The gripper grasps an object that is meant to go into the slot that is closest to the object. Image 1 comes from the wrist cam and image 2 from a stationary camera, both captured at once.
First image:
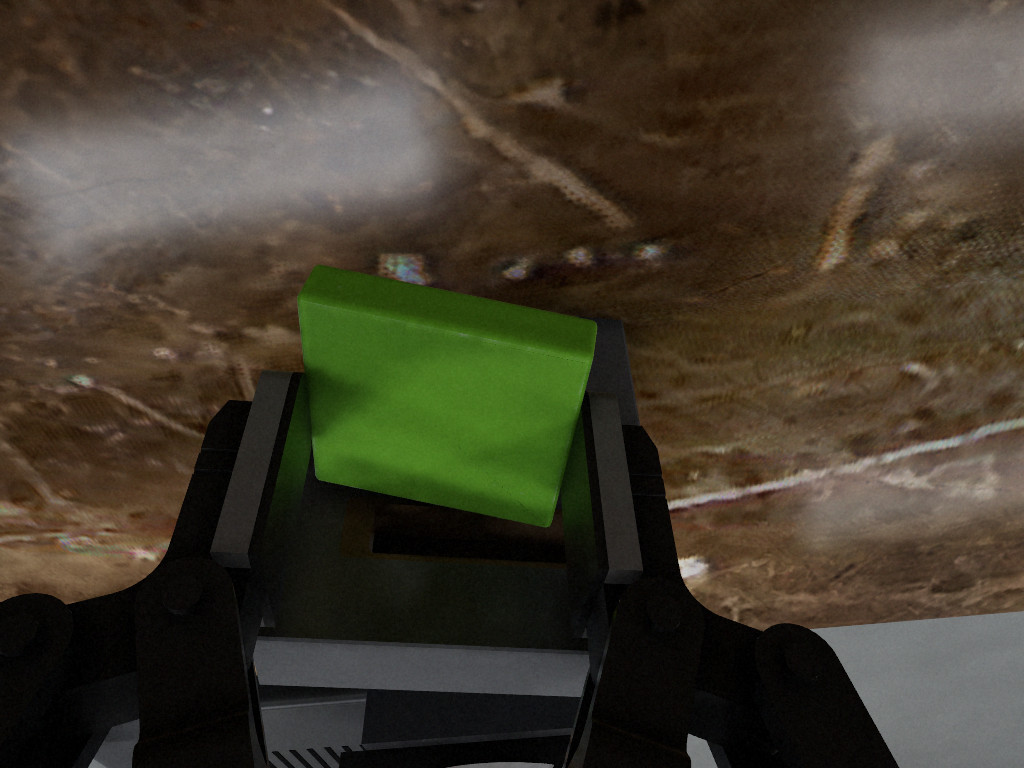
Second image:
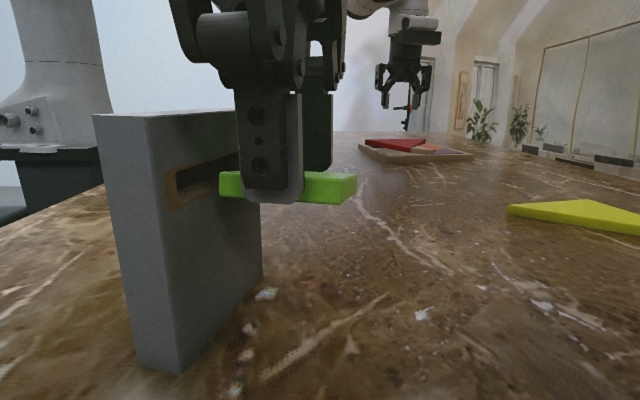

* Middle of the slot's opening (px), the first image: [494, 534]
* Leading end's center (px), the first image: [437, 487]
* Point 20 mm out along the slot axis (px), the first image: [506, 475]
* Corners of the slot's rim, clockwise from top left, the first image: [374, 503], [611, 517], [617, 566], [368, 552]
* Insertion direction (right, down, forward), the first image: [-0.13, 0.69, 0.71]
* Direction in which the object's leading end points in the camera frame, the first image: [-0.12, 0.69, 0.72]
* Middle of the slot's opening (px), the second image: [215, 173]
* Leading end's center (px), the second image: [245, 180]
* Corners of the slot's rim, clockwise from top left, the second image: [174, 171], [241, 150], [243, 174], [178, 204]
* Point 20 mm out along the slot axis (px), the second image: [259, 176]
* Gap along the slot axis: 7.4 mm
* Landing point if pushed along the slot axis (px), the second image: [230, 179]
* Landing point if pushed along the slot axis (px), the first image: [435, 507]

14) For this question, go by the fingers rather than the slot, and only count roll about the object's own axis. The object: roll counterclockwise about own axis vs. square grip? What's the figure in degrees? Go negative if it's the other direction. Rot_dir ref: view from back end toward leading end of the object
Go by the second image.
-10

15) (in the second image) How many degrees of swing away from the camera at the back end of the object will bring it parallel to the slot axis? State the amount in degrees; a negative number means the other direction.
0

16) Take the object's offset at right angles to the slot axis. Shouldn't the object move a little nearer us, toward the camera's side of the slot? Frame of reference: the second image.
Yes

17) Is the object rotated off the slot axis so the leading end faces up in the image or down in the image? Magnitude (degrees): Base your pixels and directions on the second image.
Down, 1°

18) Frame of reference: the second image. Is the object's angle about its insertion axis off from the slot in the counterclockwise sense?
No.

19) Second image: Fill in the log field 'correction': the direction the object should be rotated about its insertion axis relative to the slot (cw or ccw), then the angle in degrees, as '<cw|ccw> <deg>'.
ccw 10

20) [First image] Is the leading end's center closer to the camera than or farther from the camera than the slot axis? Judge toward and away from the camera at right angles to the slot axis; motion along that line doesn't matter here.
Farther

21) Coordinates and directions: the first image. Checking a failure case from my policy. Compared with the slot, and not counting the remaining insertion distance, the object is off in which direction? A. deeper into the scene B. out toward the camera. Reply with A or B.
A

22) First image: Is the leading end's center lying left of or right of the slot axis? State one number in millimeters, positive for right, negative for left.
-13.1
